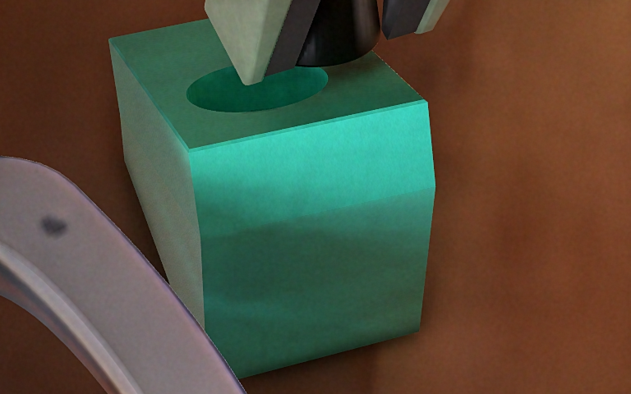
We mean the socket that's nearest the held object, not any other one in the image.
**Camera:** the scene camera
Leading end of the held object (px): [317, 37]
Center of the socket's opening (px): [257, 85]
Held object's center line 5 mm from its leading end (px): [316, 17]
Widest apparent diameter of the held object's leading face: 128 px
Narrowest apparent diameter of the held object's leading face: 60 px
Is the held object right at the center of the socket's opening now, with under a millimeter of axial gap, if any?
No
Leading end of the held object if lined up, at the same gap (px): [253, 55]
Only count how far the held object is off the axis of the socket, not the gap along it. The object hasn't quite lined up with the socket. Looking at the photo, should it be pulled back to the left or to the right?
It should be pulled back to the left.
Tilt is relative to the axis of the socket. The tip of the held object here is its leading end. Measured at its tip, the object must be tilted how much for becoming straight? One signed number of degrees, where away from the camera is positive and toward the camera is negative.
-9°
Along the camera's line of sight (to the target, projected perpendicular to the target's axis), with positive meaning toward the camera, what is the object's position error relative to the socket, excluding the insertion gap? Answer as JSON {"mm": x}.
{"mm": -7}
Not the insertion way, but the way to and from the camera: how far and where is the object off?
7 mm too far from the camera
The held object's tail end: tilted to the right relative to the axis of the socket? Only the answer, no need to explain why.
Yes
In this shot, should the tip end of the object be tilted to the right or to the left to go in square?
It should be tilted to the right.
